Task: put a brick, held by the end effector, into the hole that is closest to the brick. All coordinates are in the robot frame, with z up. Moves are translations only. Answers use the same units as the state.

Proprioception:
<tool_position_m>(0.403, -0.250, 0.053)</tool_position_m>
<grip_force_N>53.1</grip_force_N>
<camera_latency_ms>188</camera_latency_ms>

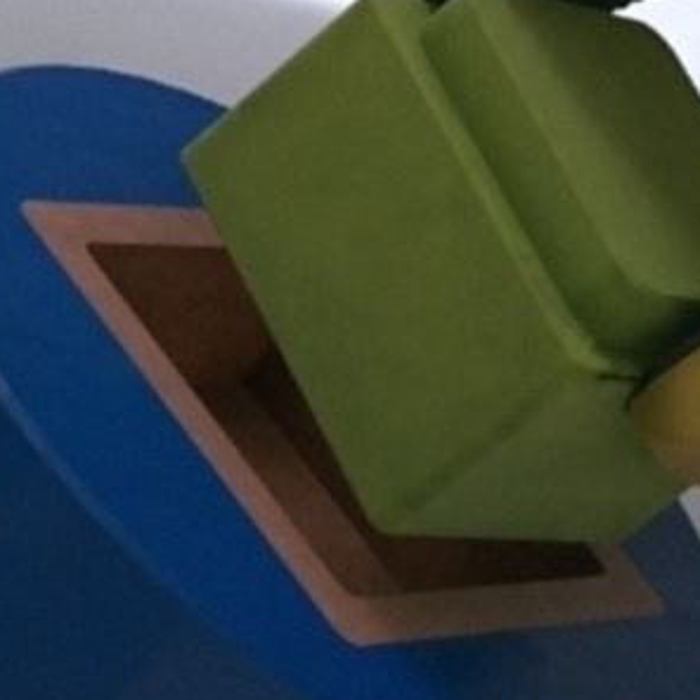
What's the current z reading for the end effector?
0.053 m

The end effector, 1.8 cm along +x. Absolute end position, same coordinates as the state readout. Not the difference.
(0.421, -0.250, 0.053)
